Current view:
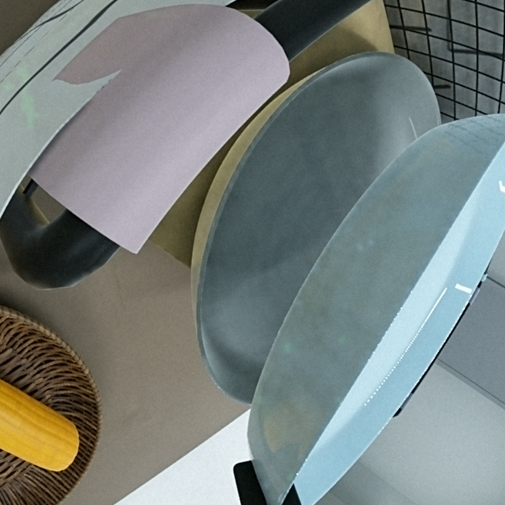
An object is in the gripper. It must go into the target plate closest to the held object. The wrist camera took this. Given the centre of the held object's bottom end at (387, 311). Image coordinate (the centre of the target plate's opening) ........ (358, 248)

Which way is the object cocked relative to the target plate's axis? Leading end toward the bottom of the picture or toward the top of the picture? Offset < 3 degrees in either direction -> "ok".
ok
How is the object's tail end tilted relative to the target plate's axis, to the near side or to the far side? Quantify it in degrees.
far side, 1 degree
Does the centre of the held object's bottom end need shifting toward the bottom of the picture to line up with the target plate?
no
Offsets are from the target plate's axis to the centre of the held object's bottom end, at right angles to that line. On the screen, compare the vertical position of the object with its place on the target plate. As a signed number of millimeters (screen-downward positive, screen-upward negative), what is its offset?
+18.1 mm
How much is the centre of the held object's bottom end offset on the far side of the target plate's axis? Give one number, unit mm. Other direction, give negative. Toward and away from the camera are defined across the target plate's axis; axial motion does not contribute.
-14.2
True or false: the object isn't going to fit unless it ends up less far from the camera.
False
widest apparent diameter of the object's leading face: 396 px
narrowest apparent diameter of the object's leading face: 118 px
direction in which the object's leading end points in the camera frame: [-0.74, -0.53, 0.40]
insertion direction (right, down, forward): [-0.74, -0.52, 0.43]
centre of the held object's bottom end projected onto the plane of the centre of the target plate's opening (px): (329, 276)
